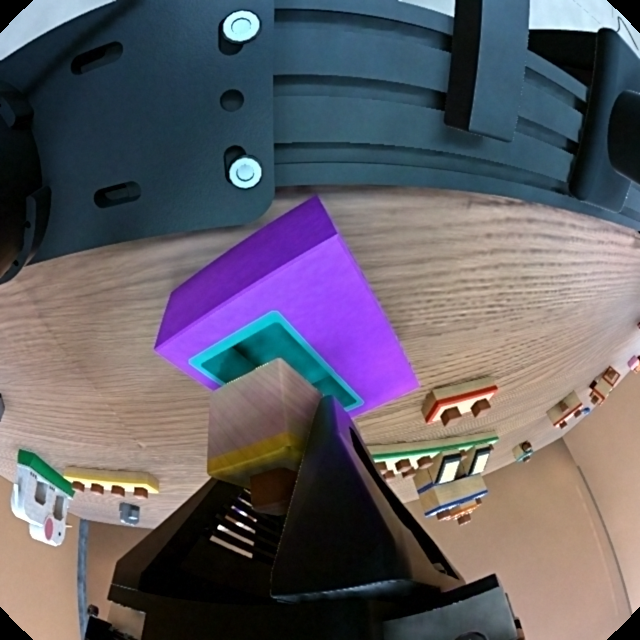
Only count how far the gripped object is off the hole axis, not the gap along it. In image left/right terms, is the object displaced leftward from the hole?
No

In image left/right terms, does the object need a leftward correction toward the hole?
Yes

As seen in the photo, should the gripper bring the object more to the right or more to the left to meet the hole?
It should bring it more to the left.

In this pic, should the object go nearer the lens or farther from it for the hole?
Nearer

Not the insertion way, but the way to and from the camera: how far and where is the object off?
2.3 mm too far from the camera

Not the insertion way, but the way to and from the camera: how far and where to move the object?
2.3 mm closer to the camera
